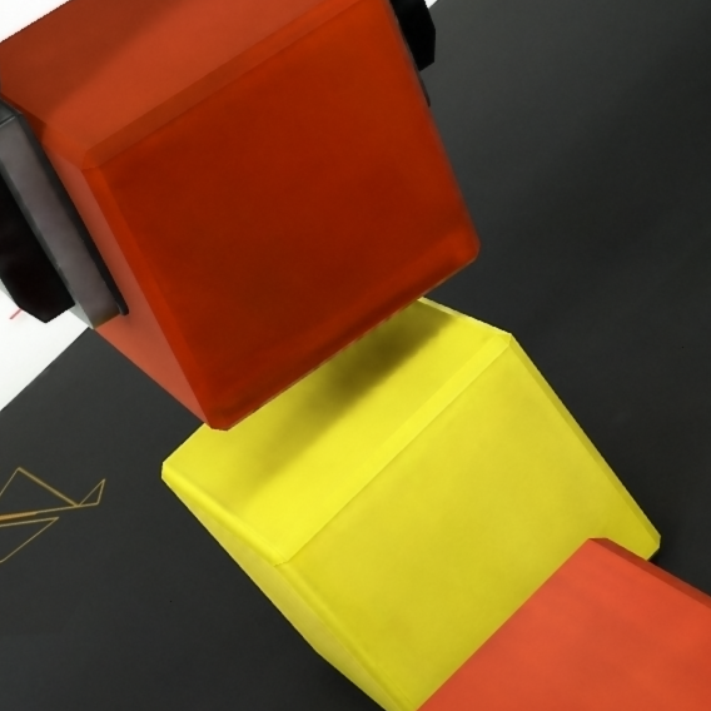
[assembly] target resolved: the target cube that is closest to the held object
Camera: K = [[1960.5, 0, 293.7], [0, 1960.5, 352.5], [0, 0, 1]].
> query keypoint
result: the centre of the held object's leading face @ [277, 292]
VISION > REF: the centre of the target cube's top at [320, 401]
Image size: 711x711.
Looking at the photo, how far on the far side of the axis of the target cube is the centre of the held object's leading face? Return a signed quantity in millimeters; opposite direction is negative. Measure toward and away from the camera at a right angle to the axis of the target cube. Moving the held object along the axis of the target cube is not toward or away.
7
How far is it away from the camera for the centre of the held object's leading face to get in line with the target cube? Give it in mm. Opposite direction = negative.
-7
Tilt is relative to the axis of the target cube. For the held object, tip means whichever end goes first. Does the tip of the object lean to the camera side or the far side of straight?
It leans to the far side, by 8°.
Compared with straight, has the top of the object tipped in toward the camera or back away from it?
It has tipped 8 degrees in toward the camera.
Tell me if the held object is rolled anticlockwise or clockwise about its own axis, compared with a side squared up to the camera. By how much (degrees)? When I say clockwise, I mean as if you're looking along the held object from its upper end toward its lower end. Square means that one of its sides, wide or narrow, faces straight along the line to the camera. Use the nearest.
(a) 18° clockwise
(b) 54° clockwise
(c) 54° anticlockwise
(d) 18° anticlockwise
d
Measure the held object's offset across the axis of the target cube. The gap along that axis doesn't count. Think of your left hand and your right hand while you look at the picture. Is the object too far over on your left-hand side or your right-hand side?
It's too far over on the right-hand side.
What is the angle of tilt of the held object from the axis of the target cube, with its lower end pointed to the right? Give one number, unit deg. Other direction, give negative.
-12
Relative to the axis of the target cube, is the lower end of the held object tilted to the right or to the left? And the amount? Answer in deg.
12° left
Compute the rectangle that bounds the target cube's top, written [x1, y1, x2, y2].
[155, 268, 506, 558]
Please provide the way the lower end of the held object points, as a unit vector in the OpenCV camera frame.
[0.35, 0.76, 0.55]
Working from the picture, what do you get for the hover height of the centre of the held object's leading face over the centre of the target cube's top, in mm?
16
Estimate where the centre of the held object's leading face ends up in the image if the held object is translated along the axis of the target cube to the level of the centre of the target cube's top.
[334, 363]
